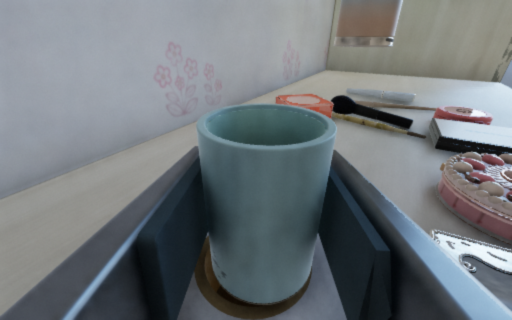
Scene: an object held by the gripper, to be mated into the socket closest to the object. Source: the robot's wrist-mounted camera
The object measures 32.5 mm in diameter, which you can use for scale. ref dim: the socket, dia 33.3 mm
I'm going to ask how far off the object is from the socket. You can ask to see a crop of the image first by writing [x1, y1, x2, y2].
[140, 50, 410, 320]
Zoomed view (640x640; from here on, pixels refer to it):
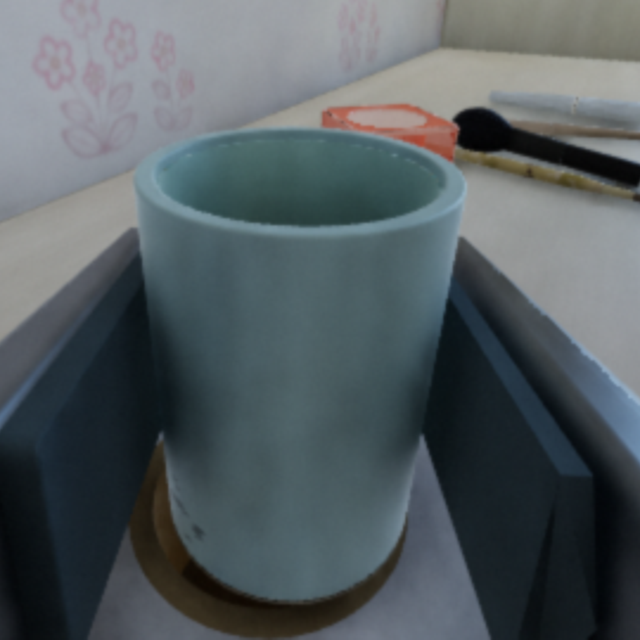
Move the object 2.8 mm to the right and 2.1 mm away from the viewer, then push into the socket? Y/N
No. That move goes the wrong way. Move the object 2.8 mm to the left and 2.1 mm away from the viewer. Then slide it straight in.
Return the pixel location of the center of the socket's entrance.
(268, 491)
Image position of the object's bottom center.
(287, 491)
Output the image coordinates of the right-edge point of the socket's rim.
(382, 493)
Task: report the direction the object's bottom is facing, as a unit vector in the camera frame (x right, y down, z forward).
[-0.01, 0.88, 0.47]
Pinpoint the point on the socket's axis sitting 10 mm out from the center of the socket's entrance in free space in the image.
(268, 442)
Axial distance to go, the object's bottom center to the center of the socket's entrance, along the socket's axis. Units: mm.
2.6 mm
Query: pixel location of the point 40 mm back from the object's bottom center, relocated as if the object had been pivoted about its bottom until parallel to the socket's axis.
(294, 236)
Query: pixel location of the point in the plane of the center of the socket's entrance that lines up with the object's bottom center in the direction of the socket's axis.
(287, 503)
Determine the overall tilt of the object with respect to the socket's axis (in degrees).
0°
